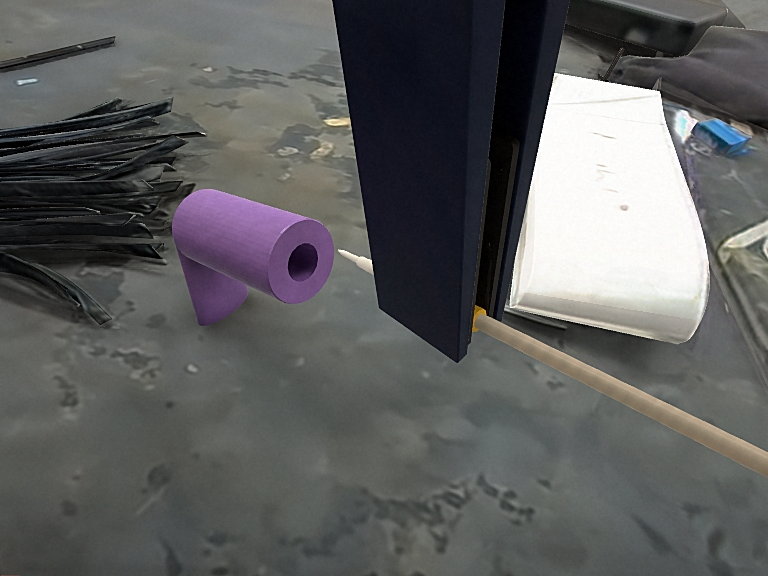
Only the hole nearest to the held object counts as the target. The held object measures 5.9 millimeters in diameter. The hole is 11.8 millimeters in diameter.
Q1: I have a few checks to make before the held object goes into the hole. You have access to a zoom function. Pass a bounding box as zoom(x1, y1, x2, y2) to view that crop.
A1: zoom(230, 160, 370, 300)
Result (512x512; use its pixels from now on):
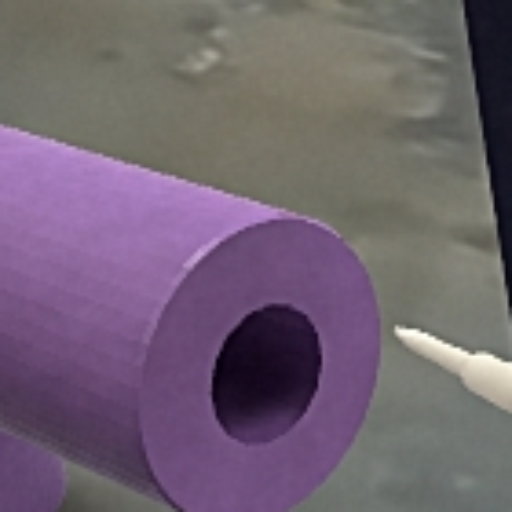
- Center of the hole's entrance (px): (268, 375)
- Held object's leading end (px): (396, 331)
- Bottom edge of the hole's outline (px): (243, 444)
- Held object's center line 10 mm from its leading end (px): (477, 371)
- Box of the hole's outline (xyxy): [211, 304, 321, 445]
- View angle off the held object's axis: 45°
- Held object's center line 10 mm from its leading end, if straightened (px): (486, 361)
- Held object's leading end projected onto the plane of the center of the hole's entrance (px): (345, 313)
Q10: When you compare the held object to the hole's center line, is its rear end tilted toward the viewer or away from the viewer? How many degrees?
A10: 4° toward
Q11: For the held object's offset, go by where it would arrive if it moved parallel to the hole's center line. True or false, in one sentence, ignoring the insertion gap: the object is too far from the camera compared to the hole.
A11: True, it is too far from the camera.
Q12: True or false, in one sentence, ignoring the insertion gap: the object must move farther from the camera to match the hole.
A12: False, it must not move farther from the camera.
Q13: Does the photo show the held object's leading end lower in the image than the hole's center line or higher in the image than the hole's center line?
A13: Higher
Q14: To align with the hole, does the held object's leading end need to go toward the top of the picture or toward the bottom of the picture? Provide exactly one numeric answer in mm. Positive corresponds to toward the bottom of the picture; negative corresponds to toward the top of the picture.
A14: 7.0
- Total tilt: 7°
